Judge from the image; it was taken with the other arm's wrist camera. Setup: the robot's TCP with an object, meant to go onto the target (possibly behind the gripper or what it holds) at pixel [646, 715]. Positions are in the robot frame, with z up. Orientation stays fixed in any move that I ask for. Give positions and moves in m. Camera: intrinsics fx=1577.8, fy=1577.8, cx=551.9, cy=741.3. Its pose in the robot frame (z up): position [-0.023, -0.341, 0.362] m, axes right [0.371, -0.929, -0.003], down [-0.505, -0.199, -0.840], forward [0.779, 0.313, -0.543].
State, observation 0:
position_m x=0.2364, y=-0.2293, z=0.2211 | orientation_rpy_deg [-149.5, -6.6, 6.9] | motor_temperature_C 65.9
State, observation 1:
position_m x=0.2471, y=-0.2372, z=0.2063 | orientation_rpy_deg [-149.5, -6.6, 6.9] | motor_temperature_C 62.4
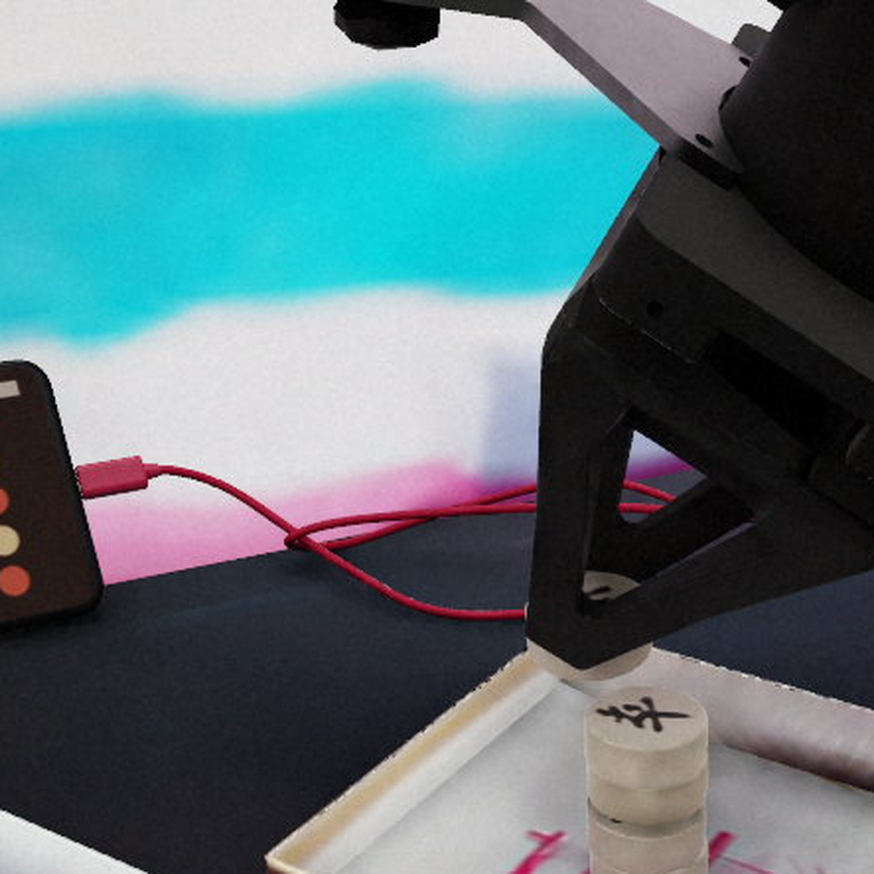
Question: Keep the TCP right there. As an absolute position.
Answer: x=0.2471, y=-0.2372, z=0.2063
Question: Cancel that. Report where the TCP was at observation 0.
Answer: x=0.2364, y=-0.2293, z=0.2211
